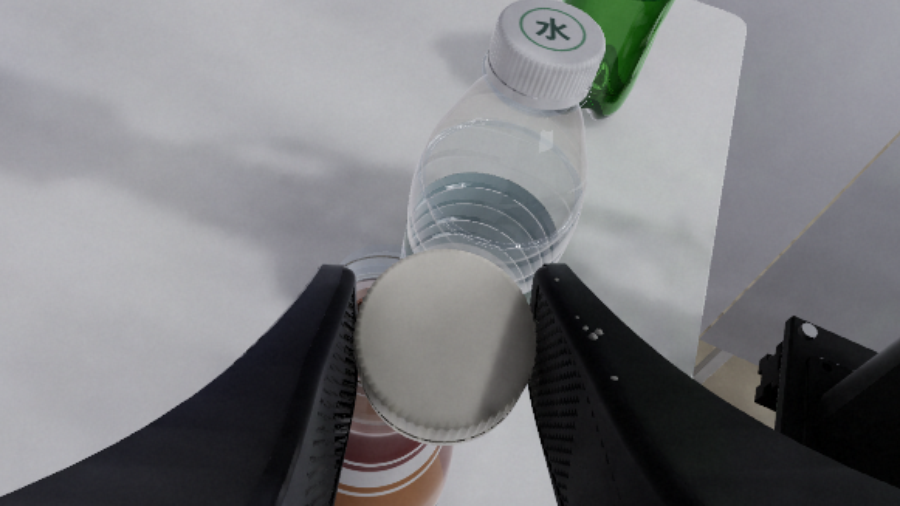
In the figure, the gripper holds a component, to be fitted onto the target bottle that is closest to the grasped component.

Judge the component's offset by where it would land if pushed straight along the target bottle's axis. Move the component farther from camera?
Yes

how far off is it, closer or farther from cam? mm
closer, 14.1 mm

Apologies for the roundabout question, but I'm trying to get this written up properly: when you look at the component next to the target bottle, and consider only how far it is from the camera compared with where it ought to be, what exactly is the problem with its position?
It's too close to the camera

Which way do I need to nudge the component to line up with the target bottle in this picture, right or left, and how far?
Left, 13.4 mm

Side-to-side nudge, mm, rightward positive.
-13.4 mm

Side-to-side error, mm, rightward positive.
13.4 mm

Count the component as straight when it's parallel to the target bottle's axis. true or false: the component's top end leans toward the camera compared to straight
true

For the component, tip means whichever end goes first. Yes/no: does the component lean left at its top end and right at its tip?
yes

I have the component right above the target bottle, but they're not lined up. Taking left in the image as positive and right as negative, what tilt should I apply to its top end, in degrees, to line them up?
-4°
